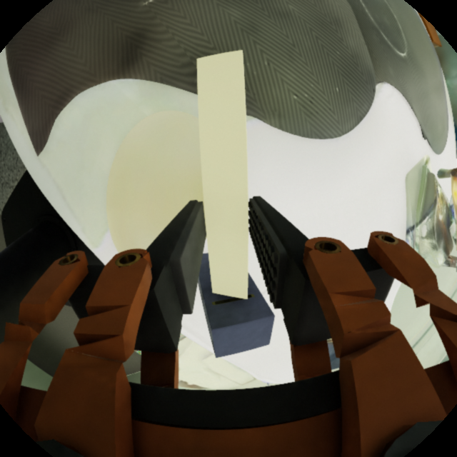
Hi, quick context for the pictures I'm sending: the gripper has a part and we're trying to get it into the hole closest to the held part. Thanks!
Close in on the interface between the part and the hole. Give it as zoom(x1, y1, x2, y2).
zoom(150, 150, 330, 330)
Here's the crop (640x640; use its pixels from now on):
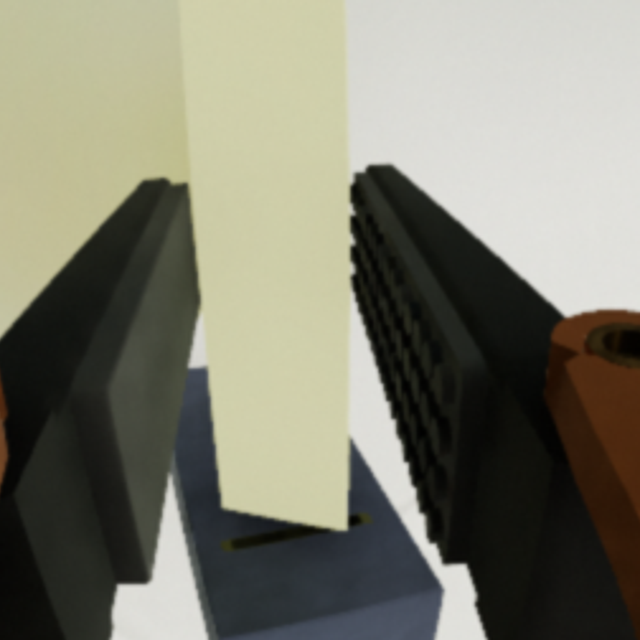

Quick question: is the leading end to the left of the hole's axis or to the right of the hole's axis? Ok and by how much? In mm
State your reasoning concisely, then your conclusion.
Leading end at (283, 518), hole at (297, 532)
Gap along the axis ≈ 3.5 mm
Pushed straight in, it lands at (284, 531)
Its miss has a component of 13.3 px left
Scale that way ≈ 5.15 px/mm
Offset = 13.3 / 5.15 = 2.6 mm
Answer: Left, 2.6 mm

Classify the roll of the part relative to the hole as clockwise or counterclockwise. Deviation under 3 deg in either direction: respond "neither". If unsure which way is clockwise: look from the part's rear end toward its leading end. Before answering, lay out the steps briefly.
Across its leading end, its midline runs from (224, 506) to (346, 529)
Matched to the hole, that would run from (220, 530) to (344, 505)
So it's rolled about 33° clockwise
Answer: Clockwise

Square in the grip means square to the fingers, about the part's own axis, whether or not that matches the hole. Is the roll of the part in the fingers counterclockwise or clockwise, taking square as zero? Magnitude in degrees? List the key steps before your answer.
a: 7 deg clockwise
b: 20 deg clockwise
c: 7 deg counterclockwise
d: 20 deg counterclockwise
Across its leading end, its midline runs from (224, 506) to (346, 529)
Square in the fingers, that would run from (219, 521) to (347, 514)
So it's rolled about 20° clockwise
Answer: b

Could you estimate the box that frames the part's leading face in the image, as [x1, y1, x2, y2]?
[222, 504, 347, 532]

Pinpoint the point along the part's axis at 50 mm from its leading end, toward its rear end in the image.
(272, 277)

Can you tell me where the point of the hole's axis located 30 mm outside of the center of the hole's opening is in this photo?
(294, 404)
